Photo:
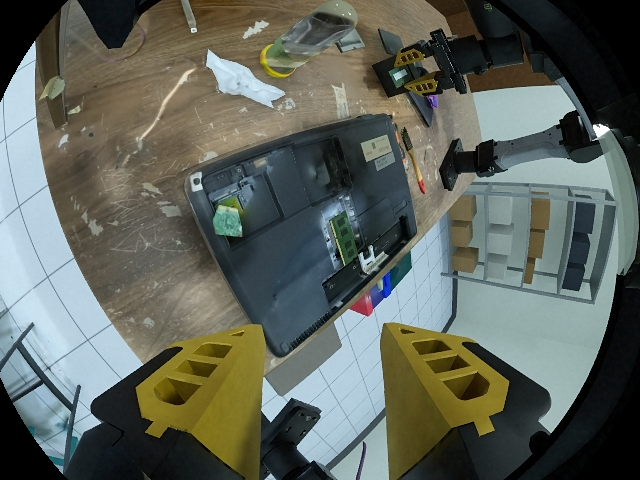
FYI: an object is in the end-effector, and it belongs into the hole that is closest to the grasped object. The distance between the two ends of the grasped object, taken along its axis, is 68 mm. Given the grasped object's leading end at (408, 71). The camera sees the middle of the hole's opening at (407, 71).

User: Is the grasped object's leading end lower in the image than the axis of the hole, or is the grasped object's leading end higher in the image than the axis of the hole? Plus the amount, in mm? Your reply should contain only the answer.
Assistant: 0.9 mm higher
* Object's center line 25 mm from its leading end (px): (403, 74)
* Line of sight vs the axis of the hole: 23 degrees
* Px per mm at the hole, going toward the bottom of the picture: 0.5
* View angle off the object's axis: 26 degrees

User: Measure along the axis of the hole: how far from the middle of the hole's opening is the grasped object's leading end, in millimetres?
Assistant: Hard to tell from this far: about 0 to 37 mm. A closer look would help.
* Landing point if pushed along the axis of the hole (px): (408, 71)
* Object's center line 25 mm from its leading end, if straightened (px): (403, 74)
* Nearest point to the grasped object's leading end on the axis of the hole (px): (407, 71)
